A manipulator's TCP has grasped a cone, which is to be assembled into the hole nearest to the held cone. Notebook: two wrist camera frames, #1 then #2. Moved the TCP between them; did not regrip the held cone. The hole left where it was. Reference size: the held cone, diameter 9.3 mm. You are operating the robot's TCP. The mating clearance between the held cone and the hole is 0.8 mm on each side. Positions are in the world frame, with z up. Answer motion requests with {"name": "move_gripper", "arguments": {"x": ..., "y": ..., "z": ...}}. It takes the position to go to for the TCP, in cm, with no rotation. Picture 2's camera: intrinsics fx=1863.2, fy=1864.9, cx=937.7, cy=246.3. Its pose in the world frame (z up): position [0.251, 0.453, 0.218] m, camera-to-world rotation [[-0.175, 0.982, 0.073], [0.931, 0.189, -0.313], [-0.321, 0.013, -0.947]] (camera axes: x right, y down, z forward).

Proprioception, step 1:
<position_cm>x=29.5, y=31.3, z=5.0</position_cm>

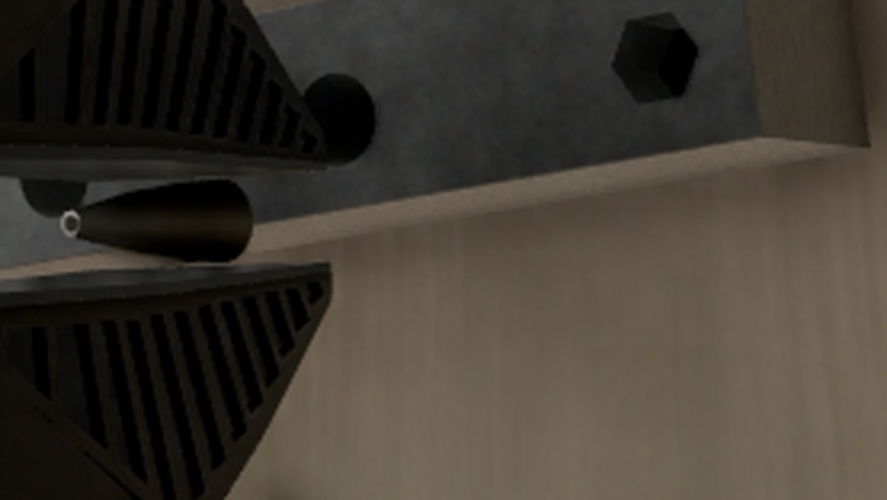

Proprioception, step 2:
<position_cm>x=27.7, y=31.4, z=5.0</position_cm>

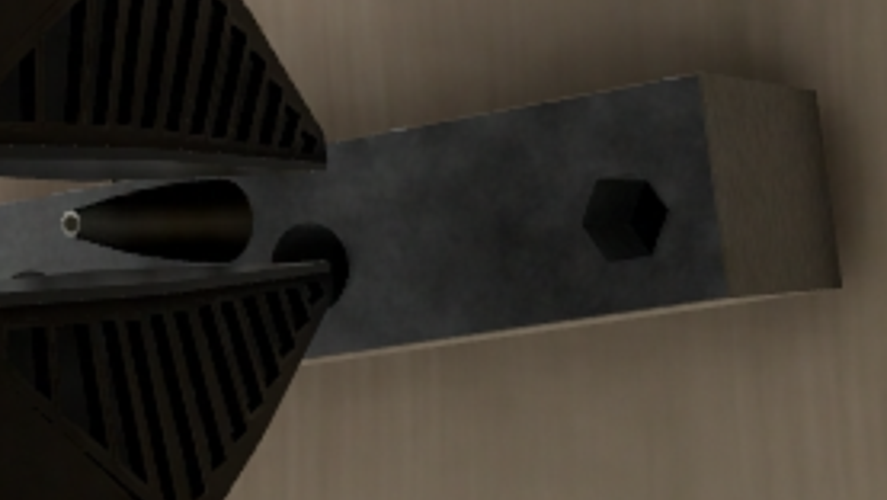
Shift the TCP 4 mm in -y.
{"name": "move_gripper", "arguments": {"x": 27.7, "y": 31.0, "z": 5.0}}
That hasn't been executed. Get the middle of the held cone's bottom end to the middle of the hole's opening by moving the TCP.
{"name": "move_gripper", "arguments": {"x": 28.3, "y": 31.5, "z": 3.5}}
